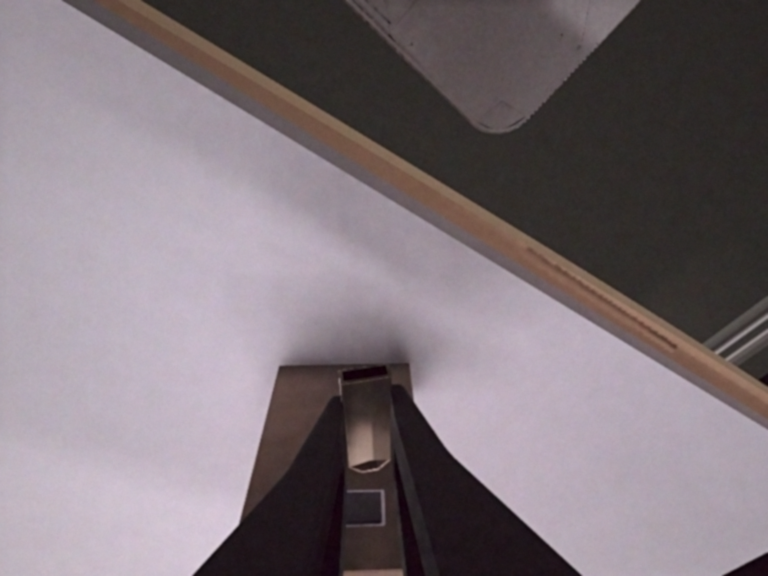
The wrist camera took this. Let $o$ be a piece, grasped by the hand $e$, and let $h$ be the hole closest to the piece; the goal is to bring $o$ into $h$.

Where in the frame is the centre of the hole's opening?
[352, 507]
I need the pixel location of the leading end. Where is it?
[369, 464]
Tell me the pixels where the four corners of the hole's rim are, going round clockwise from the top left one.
[324, 492], [381, 491], [382, 523], [321, 525]
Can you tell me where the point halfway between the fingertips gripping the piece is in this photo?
[367, 407]
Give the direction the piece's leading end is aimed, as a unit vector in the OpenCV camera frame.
[0.01, 0.80, 0.60]
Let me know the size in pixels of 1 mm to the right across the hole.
3.3
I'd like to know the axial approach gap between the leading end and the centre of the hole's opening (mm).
19.6 mm
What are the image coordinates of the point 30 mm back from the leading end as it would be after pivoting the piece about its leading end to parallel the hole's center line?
[367, 386]
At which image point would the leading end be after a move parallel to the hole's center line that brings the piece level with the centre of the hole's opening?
[370, 506]
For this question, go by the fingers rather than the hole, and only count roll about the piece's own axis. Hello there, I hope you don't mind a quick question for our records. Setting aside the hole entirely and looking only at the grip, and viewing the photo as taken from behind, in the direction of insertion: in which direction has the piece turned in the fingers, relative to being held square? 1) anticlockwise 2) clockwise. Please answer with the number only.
1
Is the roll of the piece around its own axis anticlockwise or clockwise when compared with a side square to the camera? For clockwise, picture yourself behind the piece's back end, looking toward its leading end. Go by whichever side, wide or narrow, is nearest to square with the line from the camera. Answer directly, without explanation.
anticlockwise
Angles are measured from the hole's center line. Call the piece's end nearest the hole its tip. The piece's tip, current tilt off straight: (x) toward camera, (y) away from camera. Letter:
y
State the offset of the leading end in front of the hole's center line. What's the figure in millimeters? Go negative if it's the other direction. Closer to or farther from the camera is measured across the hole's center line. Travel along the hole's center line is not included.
-0.1
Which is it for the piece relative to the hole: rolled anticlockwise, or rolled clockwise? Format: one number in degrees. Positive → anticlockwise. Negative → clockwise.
9.4
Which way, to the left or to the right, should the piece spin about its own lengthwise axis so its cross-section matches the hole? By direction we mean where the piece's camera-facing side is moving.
left
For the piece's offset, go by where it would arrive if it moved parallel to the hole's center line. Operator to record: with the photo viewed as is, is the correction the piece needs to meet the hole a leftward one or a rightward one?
Leftward
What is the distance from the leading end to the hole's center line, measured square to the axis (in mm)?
5.4 mm
